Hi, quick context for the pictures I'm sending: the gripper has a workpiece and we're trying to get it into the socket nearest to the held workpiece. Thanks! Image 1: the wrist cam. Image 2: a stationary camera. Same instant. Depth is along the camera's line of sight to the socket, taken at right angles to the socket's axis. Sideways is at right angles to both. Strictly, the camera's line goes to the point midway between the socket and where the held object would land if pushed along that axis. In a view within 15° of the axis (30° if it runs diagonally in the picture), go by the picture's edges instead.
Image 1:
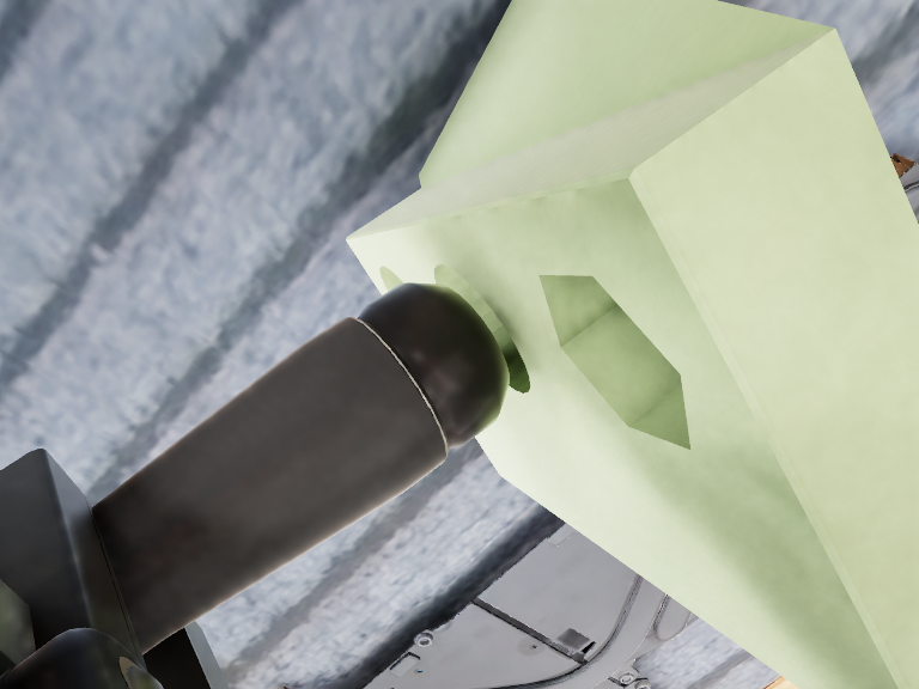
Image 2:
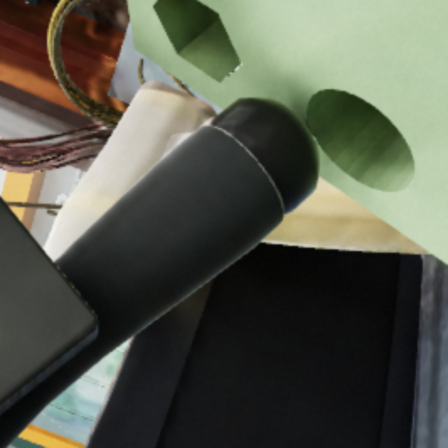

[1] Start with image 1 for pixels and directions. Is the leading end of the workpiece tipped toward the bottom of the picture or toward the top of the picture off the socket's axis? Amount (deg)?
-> Down, 1°
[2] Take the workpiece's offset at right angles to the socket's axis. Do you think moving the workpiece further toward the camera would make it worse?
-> Yes
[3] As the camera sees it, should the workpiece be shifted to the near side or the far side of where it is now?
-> the far side
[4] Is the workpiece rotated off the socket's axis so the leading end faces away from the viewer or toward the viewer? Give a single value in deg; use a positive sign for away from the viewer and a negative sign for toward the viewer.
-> 7
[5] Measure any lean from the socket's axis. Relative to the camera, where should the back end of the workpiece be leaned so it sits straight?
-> Away from the camera
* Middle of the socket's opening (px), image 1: (480, 329)
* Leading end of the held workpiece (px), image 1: (477, 331)
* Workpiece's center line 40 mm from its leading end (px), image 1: (197, 526)
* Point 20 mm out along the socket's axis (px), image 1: (365, 412)
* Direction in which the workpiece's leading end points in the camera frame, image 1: [0.78, -0.54, 0.32]
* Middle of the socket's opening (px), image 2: (359, 141)
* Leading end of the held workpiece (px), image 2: (294, 129)
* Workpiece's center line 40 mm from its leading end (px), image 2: (114, 280)
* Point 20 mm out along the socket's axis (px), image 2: (285, 221)
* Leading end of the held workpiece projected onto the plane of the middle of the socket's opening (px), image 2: (306, 118)
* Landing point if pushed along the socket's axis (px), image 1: (498, 317)
